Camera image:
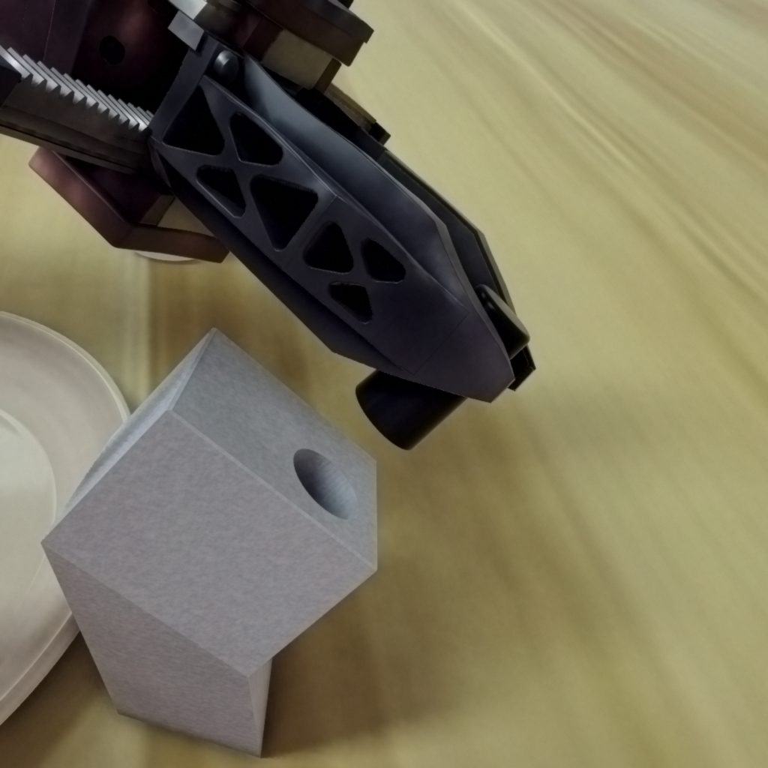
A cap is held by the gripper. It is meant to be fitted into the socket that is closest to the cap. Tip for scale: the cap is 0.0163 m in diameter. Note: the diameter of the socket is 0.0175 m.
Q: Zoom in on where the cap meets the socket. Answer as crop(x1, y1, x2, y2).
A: crop(180, 220, 550, 590)
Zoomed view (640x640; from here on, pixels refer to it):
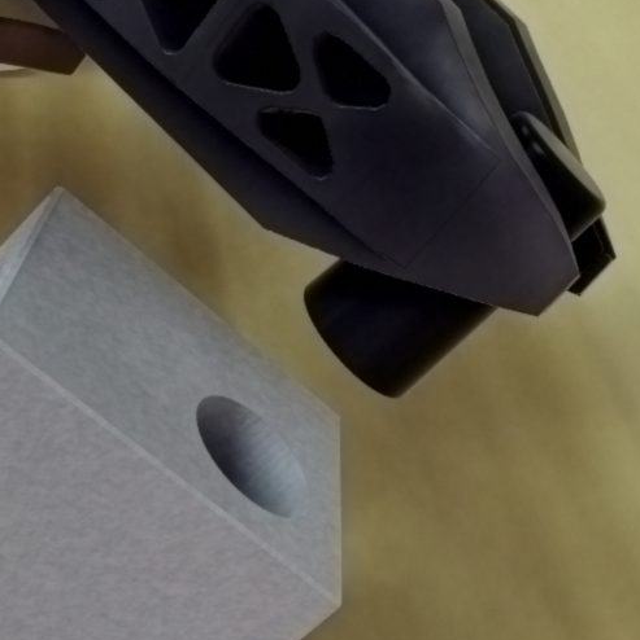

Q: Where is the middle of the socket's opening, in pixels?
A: (254, 455)

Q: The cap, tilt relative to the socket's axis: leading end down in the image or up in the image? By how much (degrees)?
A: 1 degree up

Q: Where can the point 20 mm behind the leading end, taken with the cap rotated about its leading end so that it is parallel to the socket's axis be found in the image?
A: (487, 220)

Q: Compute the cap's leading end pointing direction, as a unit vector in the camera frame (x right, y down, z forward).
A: [-0.71, 0.63, 0.30]

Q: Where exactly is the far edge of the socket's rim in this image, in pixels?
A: (277, 433)

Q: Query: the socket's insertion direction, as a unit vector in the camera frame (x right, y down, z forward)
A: [-0.70, 0.65, 0.29]

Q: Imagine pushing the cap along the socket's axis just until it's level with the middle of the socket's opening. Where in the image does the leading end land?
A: (243, 442)

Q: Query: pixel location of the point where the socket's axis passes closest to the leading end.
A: (366, 354)

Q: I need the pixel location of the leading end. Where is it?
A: (354, 341)
